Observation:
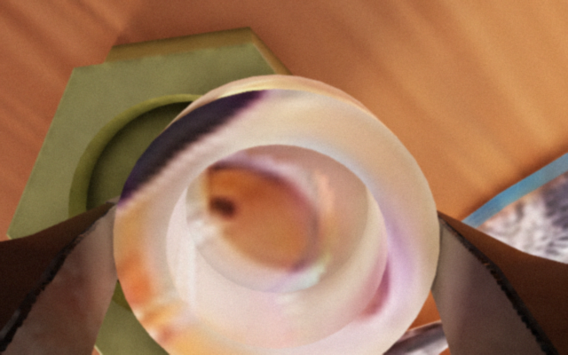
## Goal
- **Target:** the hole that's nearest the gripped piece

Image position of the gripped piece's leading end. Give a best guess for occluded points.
(276, 210)
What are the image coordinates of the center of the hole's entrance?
(184, 209)
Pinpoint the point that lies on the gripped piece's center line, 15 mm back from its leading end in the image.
(277, 242)
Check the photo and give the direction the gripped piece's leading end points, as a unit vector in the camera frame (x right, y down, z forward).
[-0.01, -0.28, 0.96]
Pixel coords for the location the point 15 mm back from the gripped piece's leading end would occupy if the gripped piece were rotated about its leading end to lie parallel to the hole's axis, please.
(277, 215)
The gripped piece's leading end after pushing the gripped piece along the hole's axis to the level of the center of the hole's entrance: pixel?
(276, 205)
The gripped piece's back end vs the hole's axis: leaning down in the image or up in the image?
down
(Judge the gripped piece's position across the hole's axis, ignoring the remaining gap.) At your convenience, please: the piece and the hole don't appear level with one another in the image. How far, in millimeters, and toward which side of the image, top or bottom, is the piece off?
Toward the top, 1 mm
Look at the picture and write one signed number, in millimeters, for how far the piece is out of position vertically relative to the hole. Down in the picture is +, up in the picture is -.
-1 mm
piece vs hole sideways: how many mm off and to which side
20 mm, right
